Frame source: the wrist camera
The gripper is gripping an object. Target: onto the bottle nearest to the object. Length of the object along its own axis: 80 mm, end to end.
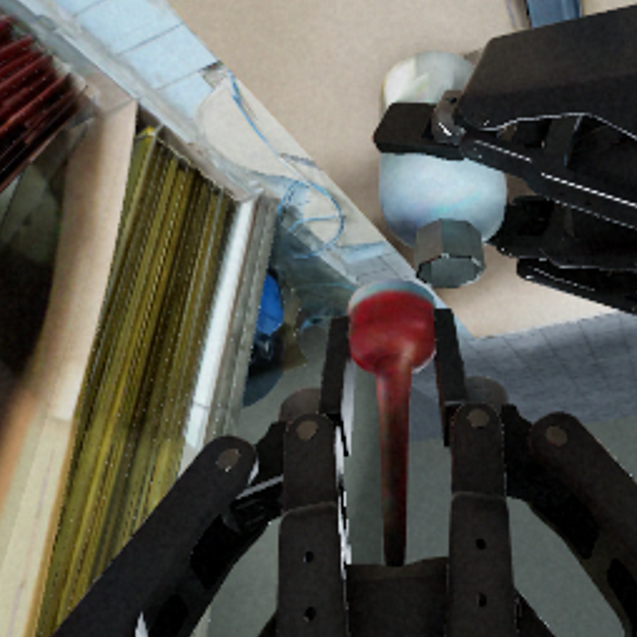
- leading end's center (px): x=392, y=307
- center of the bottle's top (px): x=449, y=272
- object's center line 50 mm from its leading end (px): x=395, y=451
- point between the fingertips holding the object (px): x=392, y=331
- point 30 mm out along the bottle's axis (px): x=457, y=353
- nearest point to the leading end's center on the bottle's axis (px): x=452, y=299
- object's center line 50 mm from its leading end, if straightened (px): x=393, y=464
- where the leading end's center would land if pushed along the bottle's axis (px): x=392, y=280
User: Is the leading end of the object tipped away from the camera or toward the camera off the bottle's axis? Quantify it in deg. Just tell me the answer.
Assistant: away, 14°
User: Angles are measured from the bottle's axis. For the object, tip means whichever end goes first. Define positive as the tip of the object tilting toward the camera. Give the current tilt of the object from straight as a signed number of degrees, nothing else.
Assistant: -14
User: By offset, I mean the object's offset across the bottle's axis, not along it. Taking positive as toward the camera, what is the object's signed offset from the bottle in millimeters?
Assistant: -3.8 mm
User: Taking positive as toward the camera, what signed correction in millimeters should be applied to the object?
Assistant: +3.8 mm
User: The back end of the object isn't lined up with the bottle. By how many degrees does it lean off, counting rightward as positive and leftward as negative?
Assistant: +2°
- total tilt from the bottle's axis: 14°
